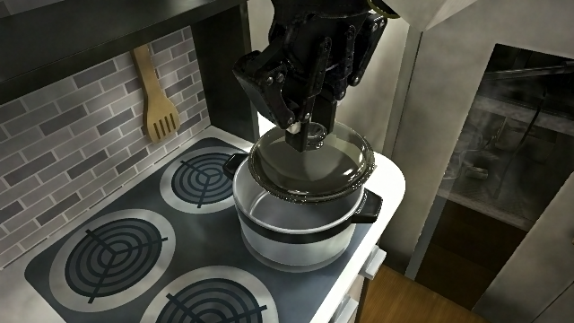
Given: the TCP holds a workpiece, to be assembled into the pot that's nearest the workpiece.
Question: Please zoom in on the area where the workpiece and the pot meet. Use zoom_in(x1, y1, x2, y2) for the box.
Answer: zoom_in(130, 33, 420, 323)
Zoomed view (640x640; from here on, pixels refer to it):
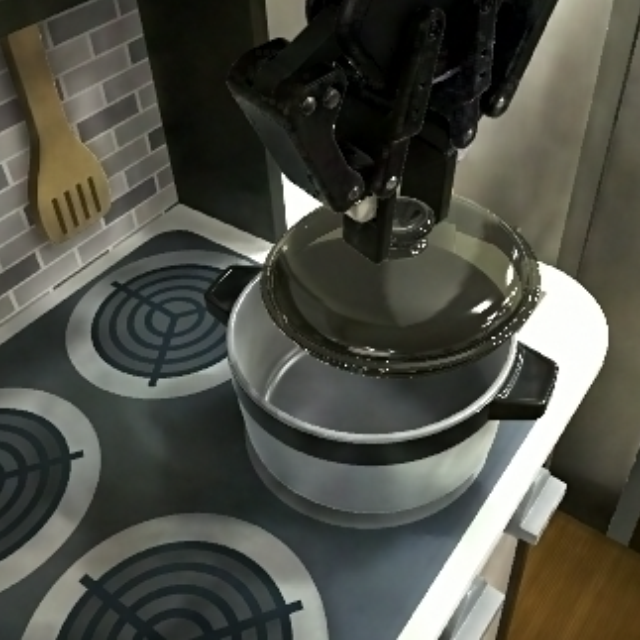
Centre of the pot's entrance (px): [370, 322]
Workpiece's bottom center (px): [398, 286]
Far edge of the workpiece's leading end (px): [398, 214]
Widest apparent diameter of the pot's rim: 277 px
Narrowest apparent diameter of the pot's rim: 194 px
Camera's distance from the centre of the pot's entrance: 33.2 cm
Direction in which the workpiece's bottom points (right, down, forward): [0.06, 0.77, 0.64]
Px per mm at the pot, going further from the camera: 1.6
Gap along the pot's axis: 8 mm
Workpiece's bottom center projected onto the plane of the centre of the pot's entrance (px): [398, 299]

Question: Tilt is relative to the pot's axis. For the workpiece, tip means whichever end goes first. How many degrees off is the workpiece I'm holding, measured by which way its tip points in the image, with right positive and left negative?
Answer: 2°

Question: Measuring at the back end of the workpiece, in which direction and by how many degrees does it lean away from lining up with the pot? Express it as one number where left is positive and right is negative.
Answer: +2°

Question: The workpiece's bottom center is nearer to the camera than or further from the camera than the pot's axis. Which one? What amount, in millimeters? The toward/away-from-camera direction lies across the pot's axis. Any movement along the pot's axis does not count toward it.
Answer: 15 mm further

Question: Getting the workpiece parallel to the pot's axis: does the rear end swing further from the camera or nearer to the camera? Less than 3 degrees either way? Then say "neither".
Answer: neither
